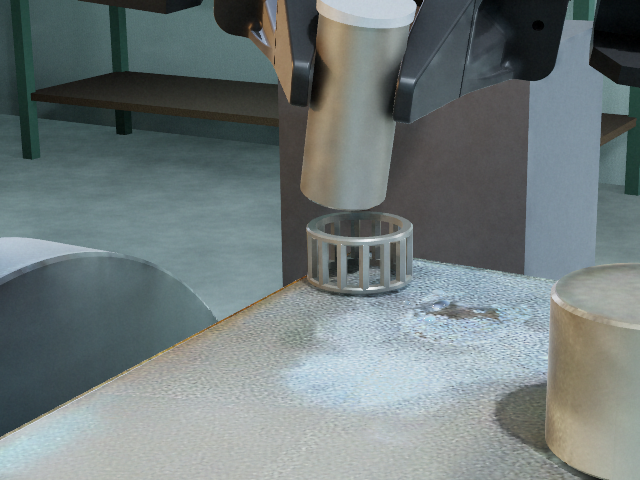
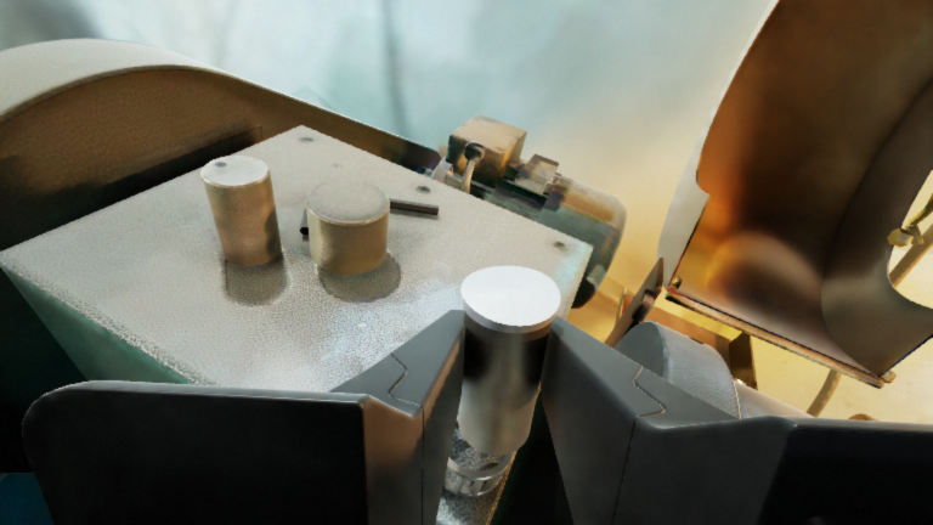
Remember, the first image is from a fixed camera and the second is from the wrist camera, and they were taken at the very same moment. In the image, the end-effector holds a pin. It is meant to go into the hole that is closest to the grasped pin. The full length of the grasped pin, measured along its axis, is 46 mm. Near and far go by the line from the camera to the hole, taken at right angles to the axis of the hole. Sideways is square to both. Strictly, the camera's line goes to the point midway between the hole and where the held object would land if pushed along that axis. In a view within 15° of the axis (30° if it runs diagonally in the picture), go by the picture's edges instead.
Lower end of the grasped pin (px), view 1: [342, 193]
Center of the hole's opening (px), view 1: [359, 225]
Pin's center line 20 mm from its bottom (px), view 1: [352, 112]
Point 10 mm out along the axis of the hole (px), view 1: [359, 183]
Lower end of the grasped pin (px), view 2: [494, 423]
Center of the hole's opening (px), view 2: [475, 434]
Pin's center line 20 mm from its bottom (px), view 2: [500, 373]
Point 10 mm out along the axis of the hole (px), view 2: [482, 417]
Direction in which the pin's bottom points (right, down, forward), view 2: [-0.04, 0.84, 0.54]
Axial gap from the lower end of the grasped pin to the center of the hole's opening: 7.5 mm
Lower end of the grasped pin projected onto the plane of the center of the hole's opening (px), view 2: [488, 435]
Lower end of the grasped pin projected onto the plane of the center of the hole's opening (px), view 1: [342, 224]
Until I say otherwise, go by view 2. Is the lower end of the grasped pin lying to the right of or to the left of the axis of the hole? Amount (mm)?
3.6 mm right
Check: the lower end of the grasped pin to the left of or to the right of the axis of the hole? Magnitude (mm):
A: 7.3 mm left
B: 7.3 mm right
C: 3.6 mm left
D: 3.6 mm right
D
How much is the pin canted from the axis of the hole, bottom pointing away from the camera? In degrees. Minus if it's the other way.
-5.1
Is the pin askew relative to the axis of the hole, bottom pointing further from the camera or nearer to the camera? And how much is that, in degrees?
5.1° nearer
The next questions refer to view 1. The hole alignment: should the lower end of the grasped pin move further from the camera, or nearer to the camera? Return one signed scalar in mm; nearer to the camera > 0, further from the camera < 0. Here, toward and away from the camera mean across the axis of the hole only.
0.5
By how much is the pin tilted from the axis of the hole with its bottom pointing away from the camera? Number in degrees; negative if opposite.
9.6
